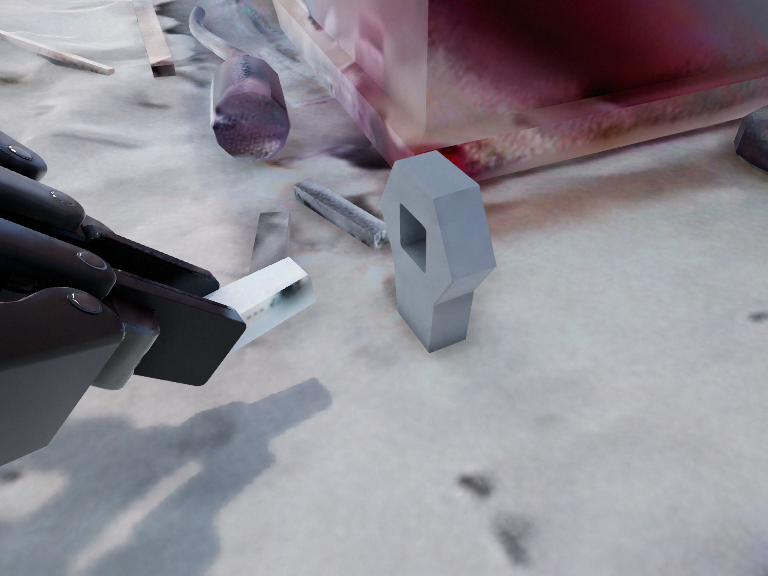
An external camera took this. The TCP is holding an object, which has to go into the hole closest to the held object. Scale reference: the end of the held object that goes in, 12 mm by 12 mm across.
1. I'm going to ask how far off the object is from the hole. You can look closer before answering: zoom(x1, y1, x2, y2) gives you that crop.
zoom(130, 110, 430, 410)
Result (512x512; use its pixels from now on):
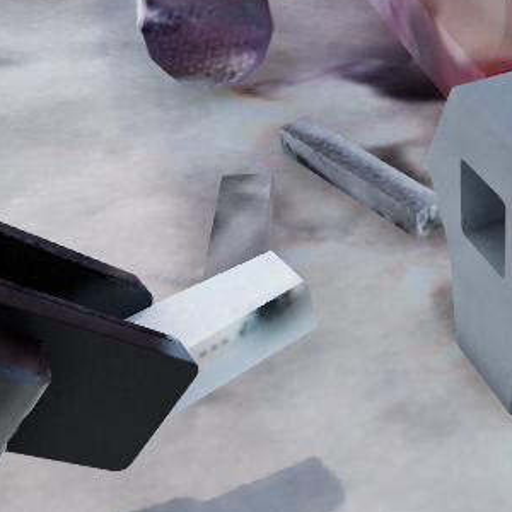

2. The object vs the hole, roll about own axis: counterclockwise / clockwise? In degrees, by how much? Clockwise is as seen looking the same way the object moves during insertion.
clockwise, 3°

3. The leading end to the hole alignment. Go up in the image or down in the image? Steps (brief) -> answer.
Leading end at [297, 287], hole at [482, 218]
Gap along the axis ≈ 35.9 mm
Pushed straight in, it lands at [482, 227]
Its miss has a component of 8.6 px down in the image
Scale that way ≈ 5.5 px/mm
Offset = 8.6 / 5.5 = 1.6 mm
So: up

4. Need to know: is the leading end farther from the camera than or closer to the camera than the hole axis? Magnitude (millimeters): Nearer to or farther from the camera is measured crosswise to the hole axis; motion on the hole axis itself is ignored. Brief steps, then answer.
Leading end at [297, 287], hole at [482, 218]
Gap along the axis ≈ 35.9 mm
Pushed straight in, it lands at [482, 227]
Its miss has a component of 2.4 px farther from the camera
Scale that way ≈ 2.11 px/mm
Offset = 2.4 / 2.11 = 1.1 mm
So: farther, 1.1 mm

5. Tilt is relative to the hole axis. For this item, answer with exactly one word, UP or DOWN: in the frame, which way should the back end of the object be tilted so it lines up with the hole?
UP

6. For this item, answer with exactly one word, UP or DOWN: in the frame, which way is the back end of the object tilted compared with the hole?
DOWN

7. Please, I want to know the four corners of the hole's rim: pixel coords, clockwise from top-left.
[460, 156], [506, 203], [504, 281], [461, 231]

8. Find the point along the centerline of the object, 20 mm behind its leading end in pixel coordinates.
[192, 343]

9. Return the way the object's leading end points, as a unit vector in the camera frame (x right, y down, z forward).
[0.82, -0.47, 0.33]

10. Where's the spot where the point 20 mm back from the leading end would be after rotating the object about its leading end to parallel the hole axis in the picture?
[183, 324]
